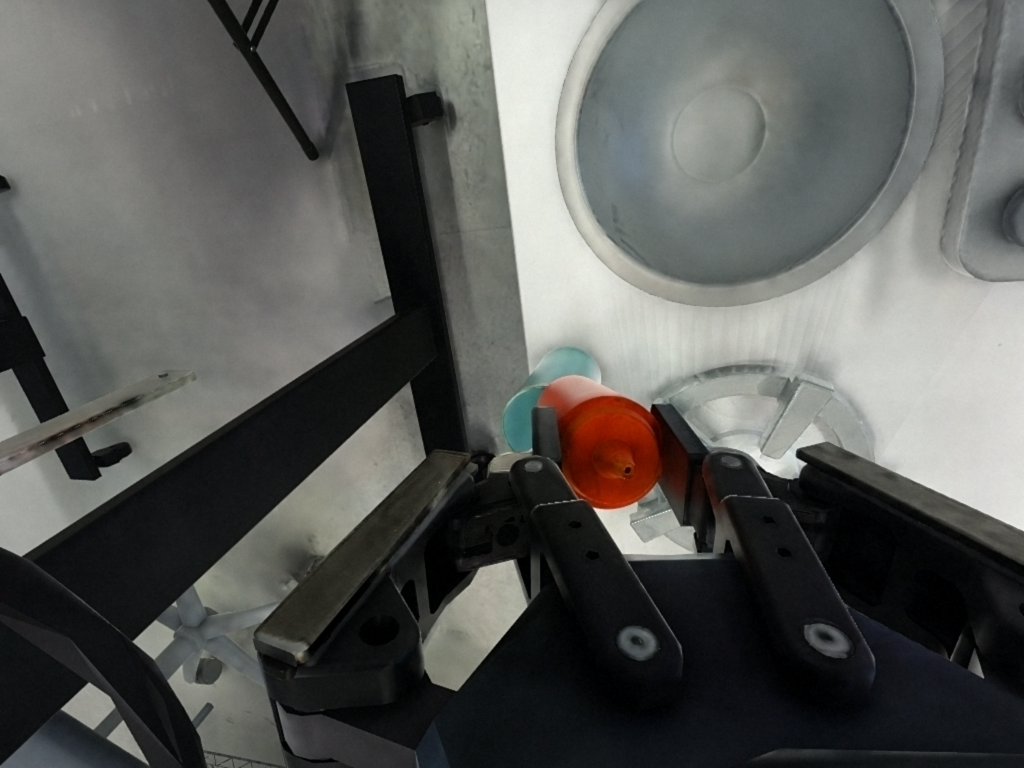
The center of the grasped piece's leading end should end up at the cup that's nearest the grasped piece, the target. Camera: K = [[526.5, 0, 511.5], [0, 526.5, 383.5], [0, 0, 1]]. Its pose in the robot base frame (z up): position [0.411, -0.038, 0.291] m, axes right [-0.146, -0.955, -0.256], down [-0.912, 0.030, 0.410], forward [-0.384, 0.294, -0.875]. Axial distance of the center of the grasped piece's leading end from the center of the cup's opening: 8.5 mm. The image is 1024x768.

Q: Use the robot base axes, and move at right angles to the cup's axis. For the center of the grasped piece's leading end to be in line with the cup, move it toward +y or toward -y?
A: +y

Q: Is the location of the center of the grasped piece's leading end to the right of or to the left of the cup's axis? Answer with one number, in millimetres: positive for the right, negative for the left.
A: 8.6

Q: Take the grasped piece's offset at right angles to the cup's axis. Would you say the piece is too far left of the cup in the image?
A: No

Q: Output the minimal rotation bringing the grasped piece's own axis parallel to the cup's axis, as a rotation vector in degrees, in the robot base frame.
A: [-18, -17, 0]

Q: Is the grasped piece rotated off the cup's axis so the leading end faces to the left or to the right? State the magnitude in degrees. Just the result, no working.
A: left, 9°

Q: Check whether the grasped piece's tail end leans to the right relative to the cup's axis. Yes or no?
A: yes

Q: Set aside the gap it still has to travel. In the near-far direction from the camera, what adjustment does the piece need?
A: Move it farther from the camera.

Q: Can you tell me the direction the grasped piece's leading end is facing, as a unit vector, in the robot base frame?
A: [-0.29, 0.30, -0.91]

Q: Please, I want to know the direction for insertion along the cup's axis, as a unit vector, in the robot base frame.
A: [0.00, 0.00, -1.00]

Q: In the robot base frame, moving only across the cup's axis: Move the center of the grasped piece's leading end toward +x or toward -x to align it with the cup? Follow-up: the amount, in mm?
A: -x, 14.0 mm

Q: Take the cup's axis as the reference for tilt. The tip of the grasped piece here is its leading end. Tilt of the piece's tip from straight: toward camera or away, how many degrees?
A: Away, 23°
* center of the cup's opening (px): (547, 429)
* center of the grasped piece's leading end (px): (573, 412)
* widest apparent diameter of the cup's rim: 91 px
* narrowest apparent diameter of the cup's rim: 77 px
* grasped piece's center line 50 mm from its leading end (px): (590, 432)
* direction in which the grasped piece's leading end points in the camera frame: [-0.01, -0.10, 1.00]
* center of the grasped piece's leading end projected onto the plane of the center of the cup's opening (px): (576, 403)
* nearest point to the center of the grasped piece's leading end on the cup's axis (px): (543, 438)
